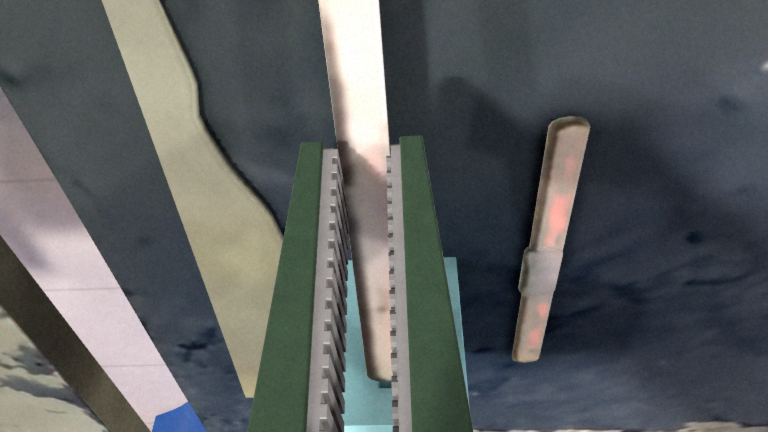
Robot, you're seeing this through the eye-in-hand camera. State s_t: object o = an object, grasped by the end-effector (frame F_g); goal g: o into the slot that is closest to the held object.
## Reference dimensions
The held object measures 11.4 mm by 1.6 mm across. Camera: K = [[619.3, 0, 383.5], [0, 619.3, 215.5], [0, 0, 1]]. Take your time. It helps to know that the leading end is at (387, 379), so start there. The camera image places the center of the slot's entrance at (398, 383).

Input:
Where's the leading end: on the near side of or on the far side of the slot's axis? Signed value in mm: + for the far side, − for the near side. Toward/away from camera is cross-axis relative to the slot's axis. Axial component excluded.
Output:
0.6
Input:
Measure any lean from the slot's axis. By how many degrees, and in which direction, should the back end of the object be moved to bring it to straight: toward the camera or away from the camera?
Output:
10.6°, toward the camera
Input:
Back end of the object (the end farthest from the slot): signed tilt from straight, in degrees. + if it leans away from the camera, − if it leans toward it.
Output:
10.6°
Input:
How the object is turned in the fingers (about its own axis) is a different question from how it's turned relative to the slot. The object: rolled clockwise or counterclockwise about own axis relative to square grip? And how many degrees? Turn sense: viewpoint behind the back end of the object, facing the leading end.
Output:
counterclockwise, 2.1°
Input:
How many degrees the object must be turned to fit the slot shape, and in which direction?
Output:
3.1° clockwise
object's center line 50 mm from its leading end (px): (373, 245)
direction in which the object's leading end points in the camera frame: [0.07, 0.81, 0.58]
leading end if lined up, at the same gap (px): (398, 380)
